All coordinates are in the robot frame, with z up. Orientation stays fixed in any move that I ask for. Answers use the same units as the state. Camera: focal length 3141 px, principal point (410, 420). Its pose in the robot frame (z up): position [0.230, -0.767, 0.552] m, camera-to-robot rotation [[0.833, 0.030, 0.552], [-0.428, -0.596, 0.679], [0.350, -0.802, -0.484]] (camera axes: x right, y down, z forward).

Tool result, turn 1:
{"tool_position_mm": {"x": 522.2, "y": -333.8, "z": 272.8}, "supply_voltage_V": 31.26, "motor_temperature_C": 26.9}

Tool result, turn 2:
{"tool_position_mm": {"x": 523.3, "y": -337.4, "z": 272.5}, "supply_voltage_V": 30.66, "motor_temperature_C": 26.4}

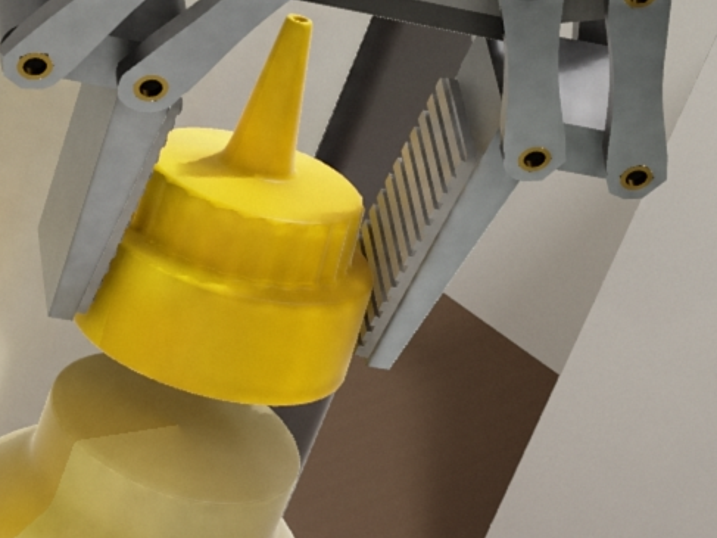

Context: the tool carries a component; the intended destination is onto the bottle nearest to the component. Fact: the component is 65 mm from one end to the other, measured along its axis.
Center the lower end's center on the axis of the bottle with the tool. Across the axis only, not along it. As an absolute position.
{"x": 521.6, "y": -341.0, "z": 272.5}

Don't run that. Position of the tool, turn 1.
{"x": 522.2, "y": -333.8, "z": 272.8}
